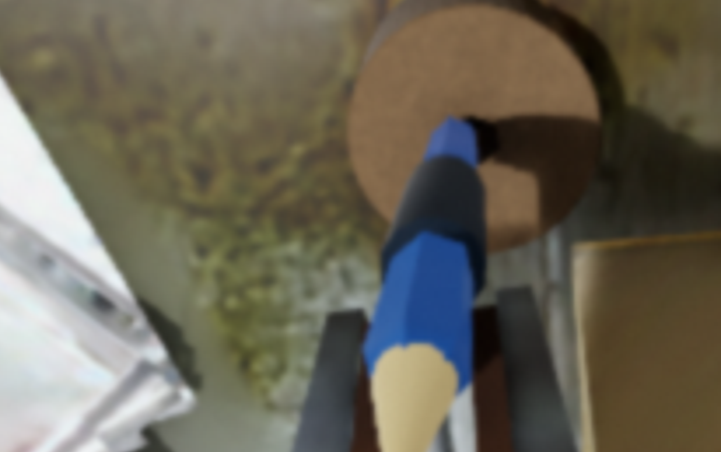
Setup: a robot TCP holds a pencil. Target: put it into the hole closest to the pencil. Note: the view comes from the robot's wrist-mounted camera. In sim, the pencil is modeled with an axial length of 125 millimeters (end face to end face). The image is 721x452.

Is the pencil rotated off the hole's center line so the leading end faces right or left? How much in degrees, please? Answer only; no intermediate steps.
Right, 1°

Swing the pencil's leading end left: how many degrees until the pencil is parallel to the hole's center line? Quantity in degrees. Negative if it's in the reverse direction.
+1

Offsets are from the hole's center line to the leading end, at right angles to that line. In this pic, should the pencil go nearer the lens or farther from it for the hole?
Farther

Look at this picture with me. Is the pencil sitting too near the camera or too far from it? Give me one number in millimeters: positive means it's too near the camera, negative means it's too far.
+1 mm

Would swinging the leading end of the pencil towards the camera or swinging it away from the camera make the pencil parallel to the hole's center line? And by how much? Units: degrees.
Towards, 8°
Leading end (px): (454, 141)
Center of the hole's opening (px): (475, 141)
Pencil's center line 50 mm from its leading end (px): (444, 202)
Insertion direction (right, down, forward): [-0.05, -0.54, 0.84]
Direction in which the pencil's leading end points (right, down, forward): [-0.03, -0.41, 0.91]
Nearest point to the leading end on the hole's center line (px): (475, 145)
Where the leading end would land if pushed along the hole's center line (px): (454, 136)
